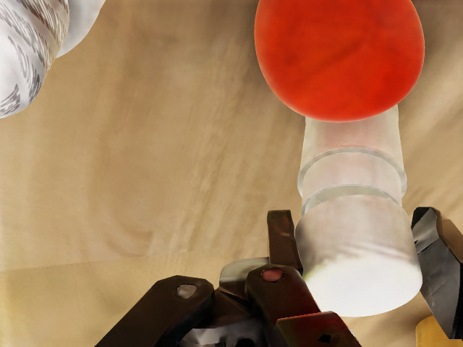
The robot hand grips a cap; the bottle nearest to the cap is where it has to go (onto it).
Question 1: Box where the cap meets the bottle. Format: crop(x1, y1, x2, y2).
crop(250, 150, 430, 330)
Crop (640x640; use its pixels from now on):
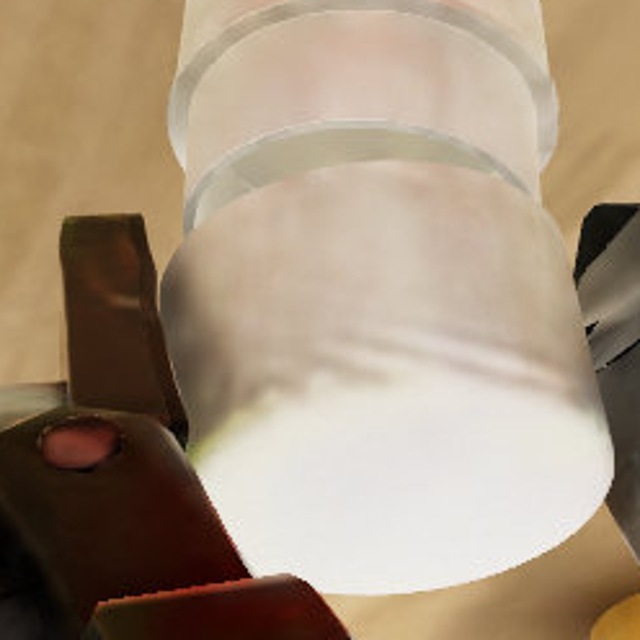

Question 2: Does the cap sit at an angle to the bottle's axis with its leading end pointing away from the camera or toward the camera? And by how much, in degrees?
Toward, 2°

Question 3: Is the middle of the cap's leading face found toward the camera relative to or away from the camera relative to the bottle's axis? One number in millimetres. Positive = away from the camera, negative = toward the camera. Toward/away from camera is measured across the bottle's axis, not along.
-0.4

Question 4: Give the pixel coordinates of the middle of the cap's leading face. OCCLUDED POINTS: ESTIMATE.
[360, 286]

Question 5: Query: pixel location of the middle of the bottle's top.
[358, 238]

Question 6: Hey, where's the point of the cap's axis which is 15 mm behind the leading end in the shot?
[388, 446]

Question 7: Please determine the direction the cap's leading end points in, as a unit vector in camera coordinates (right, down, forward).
[0.00, -0.75, 0.66]

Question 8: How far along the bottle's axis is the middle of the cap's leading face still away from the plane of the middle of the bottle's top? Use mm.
5.3 mm

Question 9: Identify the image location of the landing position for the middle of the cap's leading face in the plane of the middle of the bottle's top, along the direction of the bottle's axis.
[360, 235]

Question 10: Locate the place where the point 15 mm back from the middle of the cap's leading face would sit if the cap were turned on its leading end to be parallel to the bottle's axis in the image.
[357, 442]

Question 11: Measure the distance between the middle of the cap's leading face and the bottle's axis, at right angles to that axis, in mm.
0.4 mm
